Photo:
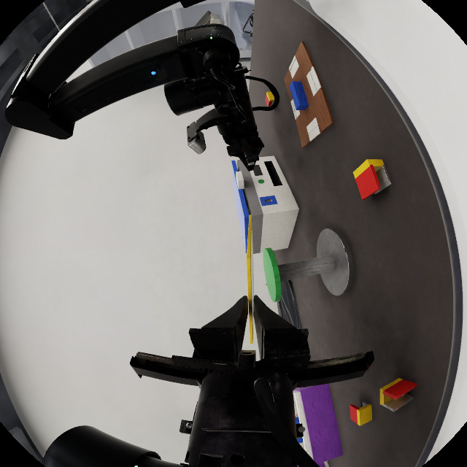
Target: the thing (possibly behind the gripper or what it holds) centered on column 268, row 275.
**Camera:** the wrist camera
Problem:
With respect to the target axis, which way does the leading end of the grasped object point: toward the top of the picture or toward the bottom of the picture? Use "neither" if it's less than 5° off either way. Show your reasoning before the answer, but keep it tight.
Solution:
Leading end at (252, 271)
10 mm back along its center line: (244, 271)
If it were straight, that would be at (244, 272)
The difference has a component of 1.2 px toward the top of the picture
At about 0.82 px/mm, that's 1.2 / 0.82 = 1.5 mm
Its rear end leans asin(1.5 / 10) = 9° that way, so its leading end points toward the bottom of the picture
=> down
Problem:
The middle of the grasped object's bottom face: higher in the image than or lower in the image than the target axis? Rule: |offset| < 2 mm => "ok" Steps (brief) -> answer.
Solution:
Leading end at (252, 271), target at (268, 275)
Gap along the axis ≈ 21.5 mm
Pushed straight on, it lands at (269, 268)
Its miss has a component of 7.0 px toward the top of the picture
Scale that way ≈ 0.78 px/mm
Offset = 7.0 / 0.78 = 9.0 mm
=> higher
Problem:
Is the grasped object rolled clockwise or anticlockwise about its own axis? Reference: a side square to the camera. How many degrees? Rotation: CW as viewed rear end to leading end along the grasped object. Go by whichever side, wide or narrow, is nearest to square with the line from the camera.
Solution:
clockwise, 30°
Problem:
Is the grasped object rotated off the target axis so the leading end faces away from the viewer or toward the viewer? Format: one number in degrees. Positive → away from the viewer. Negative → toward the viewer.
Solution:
-6
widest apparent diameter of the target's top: 54 px
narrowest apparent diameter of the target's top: 9 px
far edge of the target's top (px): (265, 275)
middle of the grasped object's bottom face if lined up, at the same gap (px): (252, 278)
